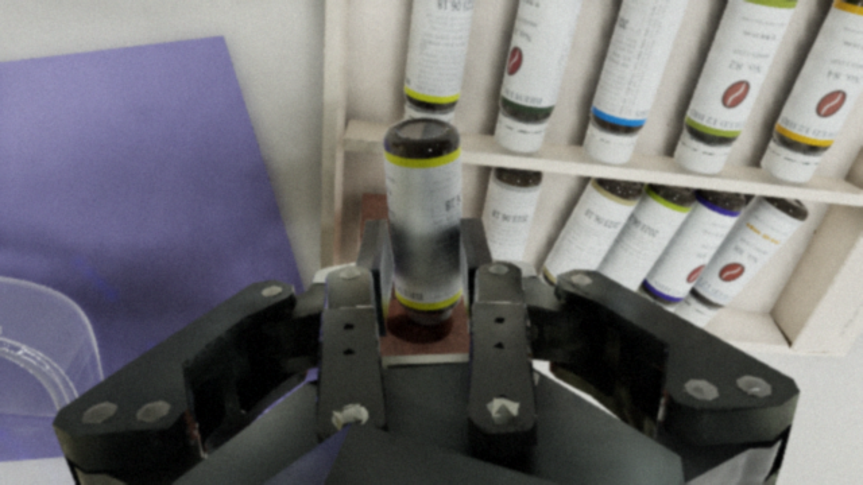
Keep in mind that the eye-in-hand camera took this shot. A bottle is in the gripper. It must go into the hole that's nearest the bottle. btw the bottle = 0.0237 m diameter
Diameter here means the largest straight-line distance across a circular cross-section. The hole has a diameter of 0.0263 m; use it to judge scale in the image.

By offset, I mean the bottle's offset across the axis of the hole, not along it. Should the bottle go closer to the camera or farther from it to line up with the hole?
Farther
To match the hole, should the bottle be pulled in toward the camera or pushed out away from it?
Pushed out
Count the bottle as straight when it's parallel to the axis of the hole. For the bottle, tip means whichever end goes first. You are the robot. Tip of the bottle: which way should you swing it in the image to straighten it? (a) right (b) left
b
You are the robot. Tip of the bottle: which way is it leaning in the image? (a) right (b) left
a
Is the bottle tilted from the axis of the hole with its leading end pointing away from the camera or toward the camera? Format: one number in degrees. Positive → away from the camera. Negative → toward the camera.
0
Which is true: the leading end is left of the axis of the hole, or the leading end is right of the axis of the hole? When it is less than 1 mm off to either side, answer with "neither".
right
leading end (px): (429, 310)
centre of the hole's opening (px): (417, 318)
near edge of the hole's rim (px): (413, 343)
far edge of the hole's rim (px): (421, 296)
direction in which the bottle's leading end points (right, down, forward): [0.03, 0.85, 0.53]
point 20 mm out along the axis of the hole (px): (425, 275)
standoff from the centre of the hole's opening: 6 mm
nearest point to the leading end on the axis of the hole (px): (420, 306)
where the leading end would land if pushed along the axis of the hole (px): (427, 322)
